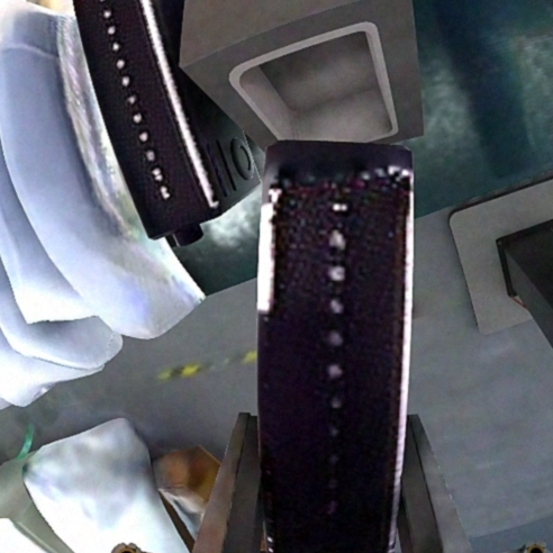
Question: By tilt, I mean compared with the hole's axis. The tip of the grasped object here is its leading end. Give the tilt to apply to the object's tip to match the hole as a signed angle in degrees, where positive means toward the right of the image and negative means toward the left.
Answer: -14°

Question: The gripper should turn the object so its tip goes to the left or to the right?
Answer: So the tip goes to the left.

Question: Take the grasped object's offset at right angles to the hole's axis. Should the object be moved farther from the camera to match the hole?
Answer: No

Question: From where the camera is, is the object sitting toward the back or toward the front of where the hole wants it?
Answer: back

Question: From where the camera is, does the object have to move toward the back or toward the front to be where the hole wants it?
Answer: front

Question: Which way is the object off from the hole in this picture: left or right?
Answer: left

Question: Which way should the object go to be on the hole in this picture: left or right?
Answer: right

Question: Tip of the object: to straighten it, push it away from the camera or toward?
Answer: Away

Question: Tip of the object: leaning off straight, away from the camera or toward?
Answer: Toward
